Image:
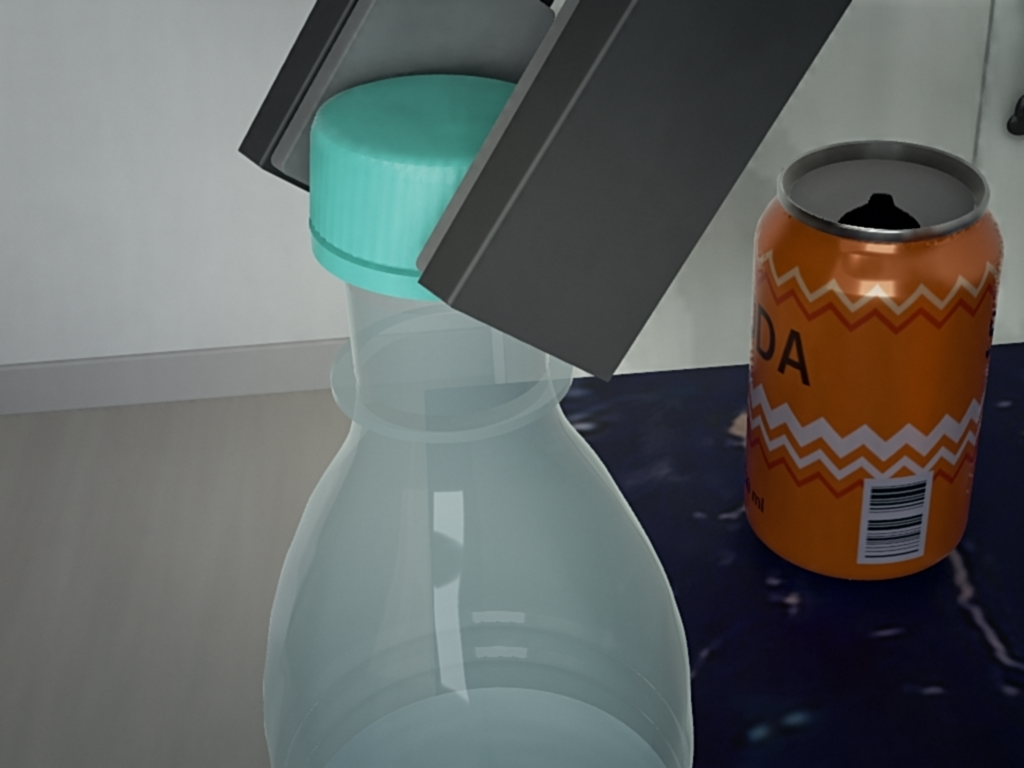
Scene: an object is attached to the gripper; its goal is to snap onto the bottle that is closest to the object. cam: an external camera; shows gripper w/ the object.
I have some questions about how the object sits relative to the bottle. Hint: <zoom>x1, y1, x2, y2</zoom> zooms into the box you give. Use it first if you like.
<zoom>220, 80, 690, 550</zoom>
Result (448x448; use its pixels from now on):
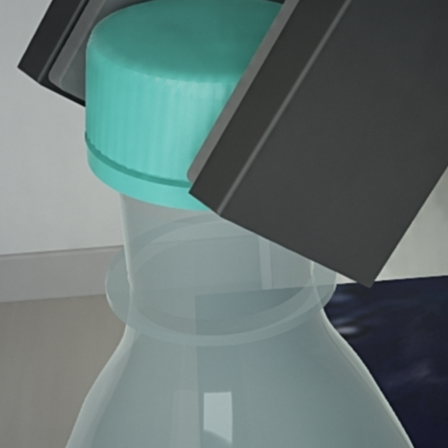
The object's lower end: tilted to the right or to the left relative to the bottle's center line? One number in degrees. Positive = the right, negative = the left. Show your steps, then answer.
Lower end at (213, 153)
10 mm back along its center line: (214, 83)
If it were straight, that would be at (208, 84)
The difference has a component of 6.5 px to the right
At about 7.78 px/mm, that's 6.5 / 7.78 = 0.8 mm
Its back end leans asin(0.8 / 10) = 5° that way, so its lower end points to the left
=> -5
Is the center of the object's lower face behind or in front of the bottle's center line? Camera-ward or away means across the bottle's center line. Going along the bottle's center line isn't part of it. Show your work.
Lower end at (213, 153), bottle at (220, 267)
Gap along the axis ≈ 17.2 mm
Pushed straight on, it lands at (222, 264)
Its miss has a component of 3.0 px away from the viewer
Scale that way ≈ 3.81 px/mm
Offset = 3.0 / 3.81 = 0.8 mm
=> behind
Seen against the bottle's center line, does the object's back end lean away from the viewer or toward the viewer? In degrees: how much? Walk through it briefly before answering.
Lower end at (213, 153)
10 mm back along its center line: (214, 83)
If it were straight, that would be at (208, 84)
The difference has a component of 1.5 px away from the viewer
At about 3.3 px/mm, that's 1.5 / 3.3 = 0.5 mm
Its back end leans asin(0.5 / 10) = 3° that way, so its lower end points toward the viewer
=> away, 3°
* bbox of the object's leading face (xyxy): [87, 104, 340, 211]
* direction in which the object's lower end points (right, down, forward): [-0.03, 0.87, 0.50]
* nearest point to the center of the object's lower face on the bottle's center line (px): (211, 156)
